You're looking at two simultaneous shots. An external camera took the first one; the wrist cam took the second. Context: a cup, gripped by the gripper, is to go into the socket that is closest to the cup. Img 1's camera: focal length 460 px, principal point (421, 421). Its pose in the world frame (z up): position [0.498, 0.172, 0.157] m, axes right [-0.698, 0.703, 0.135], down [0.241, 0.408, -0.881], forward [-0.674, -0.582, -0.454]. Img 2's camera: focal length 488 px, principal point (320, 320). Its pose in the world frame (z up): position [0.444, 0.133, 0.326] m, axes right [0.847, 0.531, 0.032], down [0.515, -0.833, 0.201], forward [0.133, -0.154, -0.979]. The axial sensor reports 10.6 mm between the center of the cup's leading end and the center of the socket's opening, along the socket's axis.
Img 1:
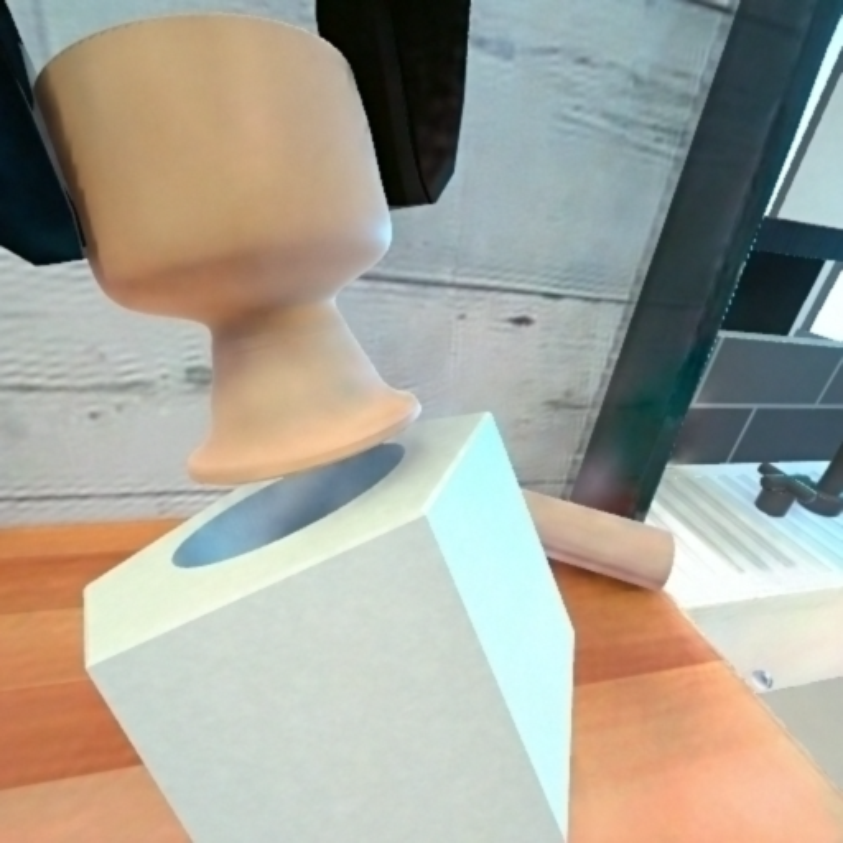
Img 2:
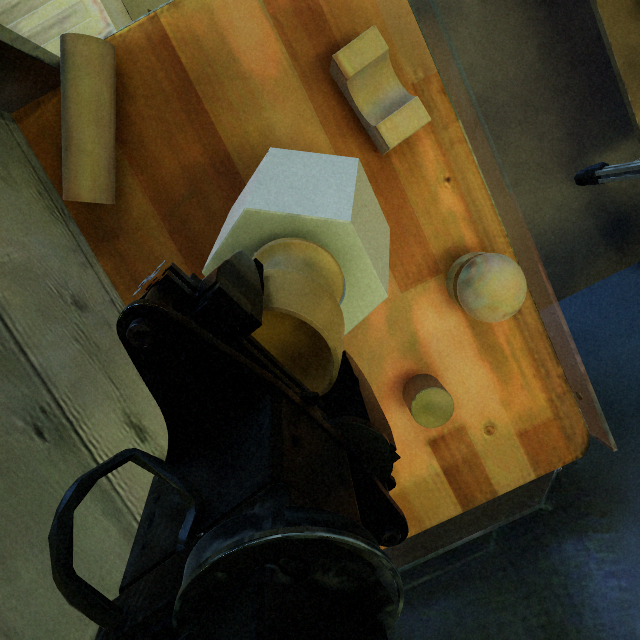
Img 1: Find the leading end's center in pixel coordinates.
(310, 437)
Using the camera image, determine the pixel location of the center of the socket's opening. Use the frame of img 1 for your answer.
(294, 495)
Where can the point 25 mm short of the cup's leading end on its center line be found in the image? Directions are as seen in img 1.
(270, 302)
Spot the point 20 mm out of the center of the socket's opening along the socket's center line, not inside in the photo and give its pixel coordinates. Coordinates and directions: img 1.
(252, 405)
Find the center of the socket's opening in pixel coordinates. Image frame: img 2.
(294, 285)
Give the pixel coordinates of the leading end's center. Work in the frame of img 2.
(295, 281)
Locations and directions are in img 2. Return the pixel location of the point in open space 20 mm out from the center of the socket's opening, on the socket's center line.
(287, 314)
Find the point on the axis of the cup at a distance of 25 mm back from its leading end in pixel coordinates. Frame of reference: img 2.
(286, 313)
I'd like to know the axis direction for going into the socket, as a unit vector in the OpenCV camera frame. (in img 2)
[0.12, -0.69, 0.71]
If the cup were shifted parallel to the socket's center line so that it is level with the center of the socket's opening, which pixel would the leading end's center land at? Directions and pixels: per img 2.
(299, 266)
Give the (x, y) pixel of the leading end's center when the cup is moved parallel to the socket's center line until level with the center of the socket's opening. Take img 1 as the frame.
(333, 487)
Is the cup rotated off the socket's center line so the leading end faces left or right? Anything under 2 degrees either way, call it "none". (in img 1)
left
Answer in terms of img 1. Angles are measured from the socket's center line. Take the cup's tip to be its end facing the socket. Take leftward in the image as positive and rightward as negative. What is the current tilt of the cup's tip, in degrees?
7.3°
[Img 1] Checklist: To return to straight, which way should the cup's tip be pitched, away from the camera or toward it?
The tip should be pitched 6.3° toward the camera.
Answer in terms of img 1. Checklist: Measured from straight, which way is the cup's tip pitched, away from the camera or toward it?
The tip is pitched 6.3° away from the camera.
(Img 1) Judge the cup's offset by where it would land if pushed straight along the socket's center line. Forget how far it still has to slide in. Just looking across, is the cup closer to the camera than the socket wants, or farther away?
closer
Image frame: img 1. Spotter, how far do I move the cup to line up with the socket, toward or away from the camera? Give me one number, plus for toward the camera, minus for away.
-8.8 mm
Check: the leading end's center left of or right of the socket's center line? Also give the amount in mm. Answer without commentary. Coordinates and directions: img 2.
0.3 mm right
